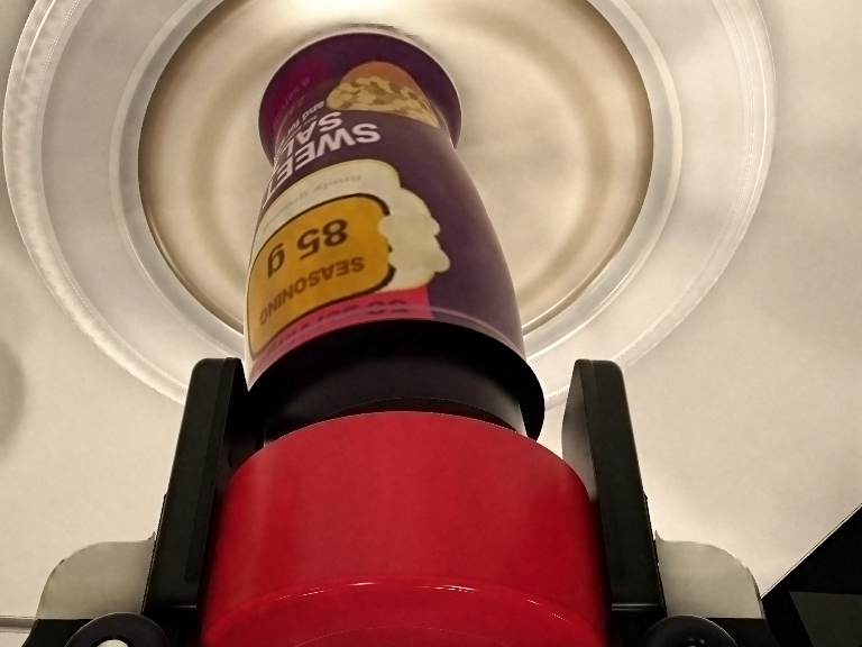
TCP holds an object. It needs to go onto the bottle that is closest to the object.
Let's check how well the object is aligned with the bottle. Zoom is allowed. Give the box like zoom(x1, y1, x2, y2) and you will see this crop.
zoom(110, 127, 630, 647)
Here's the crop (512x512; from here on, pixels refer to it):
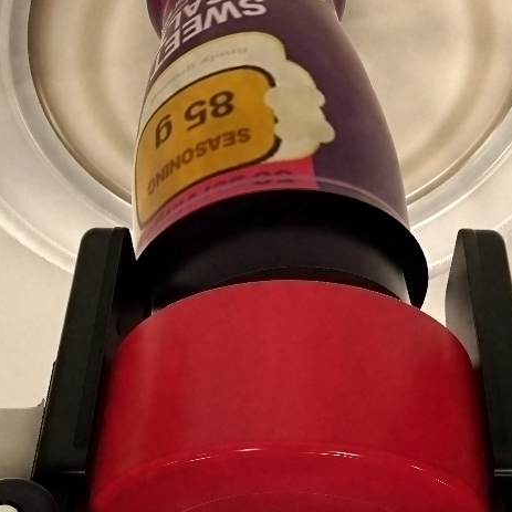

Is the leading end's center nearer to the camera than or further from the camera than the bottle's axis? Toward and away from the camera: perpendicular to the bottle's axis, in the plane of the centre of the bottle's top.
nearer

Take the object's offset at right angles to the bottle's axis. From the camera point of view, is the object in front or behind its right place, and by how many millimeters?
In front, 10.3 mm

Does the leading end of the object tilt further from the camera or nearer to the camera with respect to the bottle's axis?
nearer

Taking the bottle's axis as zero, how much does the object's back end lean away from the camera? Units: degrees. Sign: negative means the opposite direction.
2.6

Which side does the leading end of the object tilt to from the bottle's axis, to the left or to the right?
right

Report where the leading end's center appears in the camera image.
(293, 387)

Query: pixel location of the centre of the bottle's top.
(285, 355)

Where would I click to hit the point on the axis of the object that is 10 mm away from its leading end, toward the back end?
(291, 454)

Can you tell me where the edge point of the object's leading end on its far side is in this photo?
(302, 468)

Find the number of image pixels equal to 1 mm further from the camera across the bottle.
3.7

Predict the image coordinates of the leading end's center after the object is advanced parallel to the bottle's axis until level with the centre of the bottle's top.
(285, 314)
